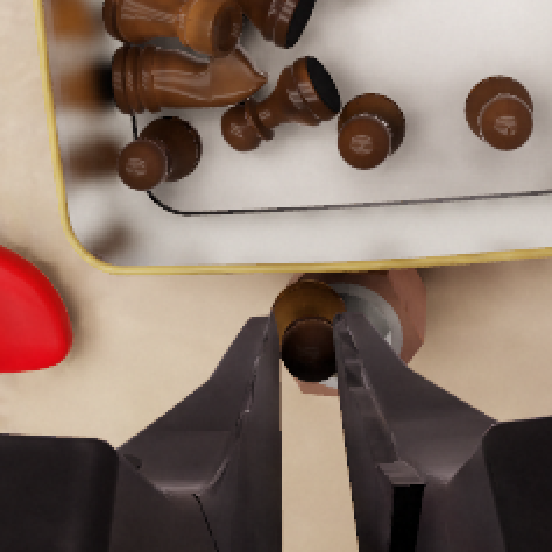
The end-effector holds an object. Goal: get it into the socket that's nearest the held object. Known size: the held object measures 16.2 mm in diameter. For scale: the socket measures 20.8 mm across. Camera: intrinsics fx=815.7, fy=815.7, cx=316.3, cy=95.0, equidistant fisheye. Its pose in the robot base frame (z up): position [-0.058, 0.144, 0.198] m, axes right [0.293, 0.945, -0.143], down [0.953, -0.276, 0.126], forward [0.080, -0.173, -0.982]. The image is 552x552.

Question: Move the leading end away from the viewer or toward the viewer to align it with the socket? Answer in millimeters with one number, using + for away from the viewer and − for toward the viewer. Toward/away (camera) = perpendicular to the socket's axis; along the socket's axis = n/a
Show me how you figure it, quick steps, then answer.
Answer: Leading end at (308, 314), socket at (343, 337)
Gap along the axis ≈ 6.2 mm
Pushed straight in, it lands at (312, 303)
Its miss has a component of 22.3 px toward the viewer
Scale that way ≈ 4.12 px/mm
Offset = 22.3 / 4.12 = 5.4 mm
=> 5.4
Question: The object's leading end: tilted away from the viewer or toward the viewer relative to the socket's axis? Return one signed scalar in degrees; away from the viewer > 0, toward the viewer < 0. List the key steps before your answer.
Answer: Leading end at (308, 314)
20 mm back along its center line: (312, 345)
If it were straight, that would be at (291, 354)
The difference has a component of 13.7 px toward the viewer
At about 4.68 px/mm, that's 13.7 / 4.68 = 2.9 mm
Its tail end leans asin(2.9 / 20) = 8° that way, so its leading end points away from the viewer
=> 8
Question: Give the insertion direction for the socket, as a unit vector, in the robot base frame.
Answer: [0.00, 0.00, -1.00]
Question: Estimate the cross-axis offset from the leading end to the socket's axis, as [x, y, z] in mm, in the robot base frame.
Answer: [9.4, 4.3, 0.0]
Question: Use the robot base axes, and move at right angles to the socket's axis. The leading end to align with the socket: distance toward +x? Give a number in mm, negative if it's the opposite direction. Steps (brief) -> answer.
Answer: Move to the right ≈ 8.9 mm, along [0.56, 0.83, 0.00]
Move away from the viewer ≈ 5.4 mm, along [0.83, -0.56, 0.00]
x: 8.9 × 0.56 + 5.4 × 0.83 = 9.5 mm
=> 9.5
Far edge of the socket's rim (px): (329, 376)
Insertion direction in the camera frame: [0.14, -0.13, 0.98]
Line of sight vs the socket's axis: 25°
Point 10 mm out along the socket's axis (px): (338, 356)
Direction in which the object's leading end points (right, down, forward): [-0.05, -0.03, 1.00]
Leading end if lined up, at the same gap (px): (340, 349)
